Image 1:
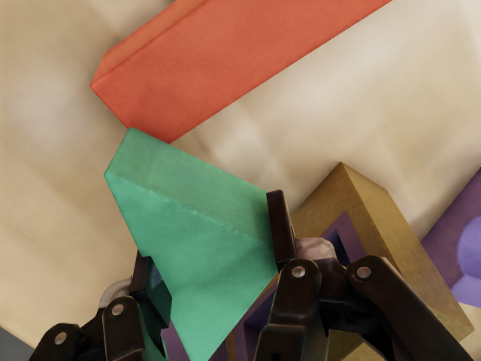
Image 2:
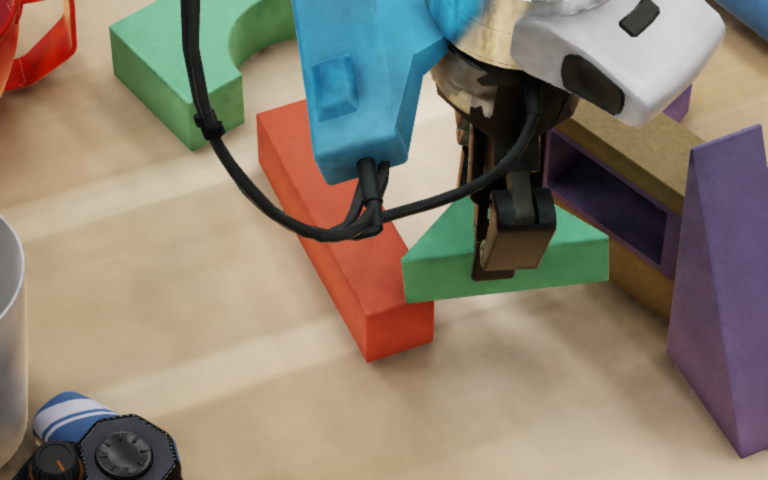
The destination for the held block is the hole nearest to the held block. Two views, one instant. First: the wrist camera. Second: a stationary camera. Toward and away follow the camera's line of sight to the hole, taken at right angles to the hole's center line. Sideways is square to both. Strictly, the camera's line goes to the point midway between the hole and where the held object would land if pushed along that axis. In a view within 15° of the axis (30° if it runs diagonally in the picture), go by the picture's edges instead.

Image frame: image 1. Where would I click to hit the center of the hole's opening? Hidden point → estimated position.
(294, 309)
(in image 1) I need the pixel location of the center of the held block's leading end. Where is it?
(241, 286)
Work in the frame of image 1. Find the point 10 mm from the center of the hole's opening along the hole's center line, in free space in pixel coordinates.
(277, 302)
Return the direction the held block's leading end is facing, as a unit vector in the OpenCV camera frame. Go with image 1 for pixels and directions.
[0.87, 0.43, 0.23]
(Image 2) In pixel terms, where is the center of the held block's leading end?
(549, 221)
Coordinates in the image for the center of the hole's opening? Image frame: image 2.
(605, 198)
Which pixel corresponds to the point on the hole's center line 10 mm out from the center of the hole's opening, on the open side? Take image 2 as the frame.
(592, 209)
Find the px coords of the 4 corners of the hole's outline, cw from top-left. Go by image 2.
(551, 130), (667, 212), (660, 266), (546, 184)
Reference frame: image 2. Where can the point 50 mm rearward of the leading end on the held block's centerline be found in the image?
(487, 290)
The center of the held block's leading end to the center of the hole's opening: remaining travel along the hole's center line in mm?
35.9 mm
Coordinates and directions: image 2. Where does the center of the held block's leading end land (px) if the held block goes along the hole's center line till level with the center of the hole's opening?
(597, 182)
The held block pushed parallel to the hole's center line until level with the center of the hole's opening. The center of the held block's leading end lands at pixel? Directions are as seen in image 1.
(305, 314)
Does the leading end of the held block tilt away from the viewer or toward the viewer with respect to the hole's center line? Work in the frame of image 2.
toward
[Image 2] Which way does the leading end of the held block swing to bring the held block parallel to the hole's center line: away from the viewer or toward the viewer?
away
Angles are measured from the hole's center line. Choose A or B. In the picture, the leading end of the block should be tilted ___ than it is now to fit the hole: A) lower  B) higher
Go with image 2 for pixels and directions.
A
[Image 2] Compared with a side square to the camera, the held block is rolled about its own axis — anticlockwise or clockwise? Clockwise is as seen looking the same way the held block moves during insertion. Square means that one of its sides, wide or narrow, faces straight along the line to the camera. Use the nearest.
anticlockwise
